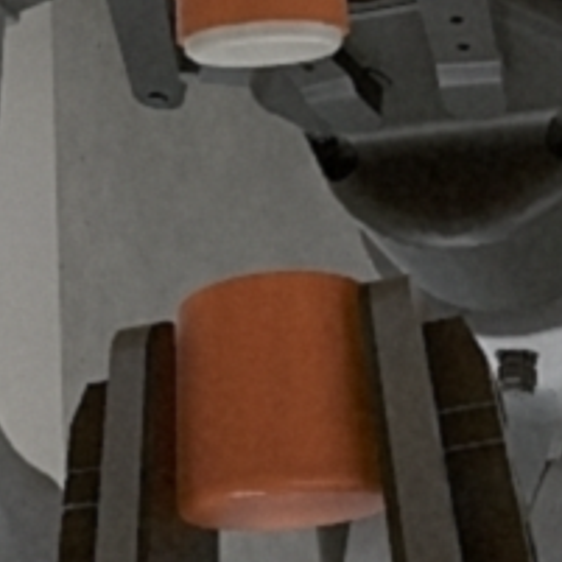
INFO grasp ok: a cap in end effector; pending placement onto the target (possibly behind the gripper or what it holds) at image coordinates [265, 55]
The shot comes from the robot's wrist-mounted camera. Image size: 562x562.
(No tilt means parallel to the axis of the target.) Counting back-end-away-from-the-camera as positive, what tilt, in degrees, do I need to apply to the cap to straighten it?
25 degrees

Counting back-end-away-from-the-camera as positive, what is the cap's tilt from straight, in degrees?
-25 degrees

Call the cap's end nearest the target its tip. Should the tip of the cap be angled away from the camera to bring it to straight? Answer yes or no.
no

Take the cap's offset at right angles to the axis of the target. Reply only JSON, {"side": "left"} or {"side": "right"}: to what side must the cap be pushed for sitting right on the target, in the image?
{"side": "right"}

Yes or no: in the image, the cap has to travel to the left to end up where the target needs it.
No
